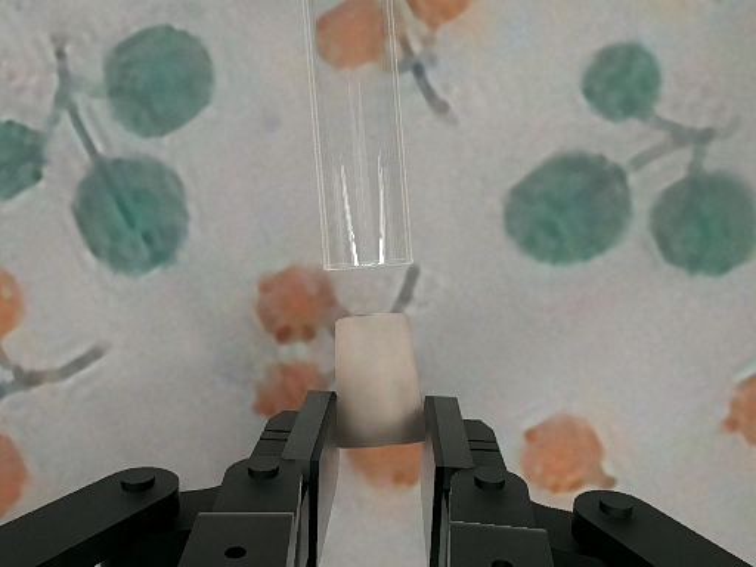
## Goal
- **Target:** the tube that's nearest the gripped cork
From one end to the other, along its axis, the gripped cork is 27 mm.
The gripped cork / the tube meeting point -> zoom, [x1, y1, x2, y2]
[250, 210, 490, 450]
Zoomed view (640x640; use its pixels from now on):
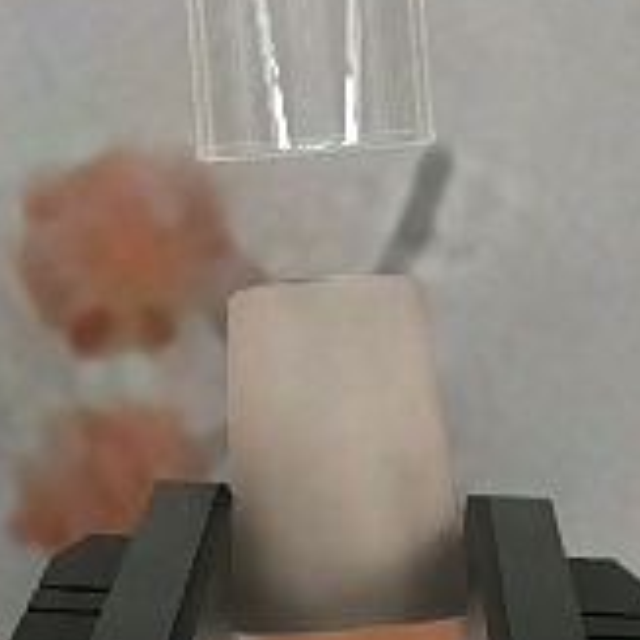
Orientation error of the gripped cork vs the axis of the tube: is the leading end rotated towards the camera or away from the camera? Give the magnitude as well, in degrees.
Away, 11 degrees
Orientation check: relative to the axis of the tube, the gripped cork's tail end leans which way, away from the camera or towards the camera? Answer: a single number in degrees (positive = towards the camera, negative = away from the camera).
+11
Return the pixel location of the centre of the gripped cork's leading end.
[325, 287]
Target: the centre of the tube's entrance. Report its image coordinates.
[317, 152]
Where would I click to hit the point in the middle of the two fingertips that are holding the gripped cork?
[347, 635]
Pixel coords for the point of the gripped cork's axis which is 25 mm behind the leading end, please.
[349, 598]
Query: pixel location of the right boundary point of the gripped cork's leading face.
[423, 279]
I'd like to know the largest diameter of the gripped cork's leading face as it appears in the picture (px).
196 px
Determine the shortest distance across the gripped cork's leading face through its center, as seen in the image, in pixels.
23 px
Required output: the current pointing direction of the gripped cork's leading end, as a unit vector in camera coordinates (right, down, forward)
[-0.08, -0.98, 0.16]
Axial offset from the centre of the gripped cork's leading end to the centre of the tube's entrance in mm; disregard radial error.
11.1 mm
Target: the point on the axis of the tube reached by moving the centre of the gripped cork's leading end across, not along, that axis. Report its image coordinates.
[328, 286]
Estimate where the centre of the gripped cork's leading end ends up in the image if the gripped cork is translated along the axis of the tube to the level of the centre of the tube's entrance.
[314, 152]
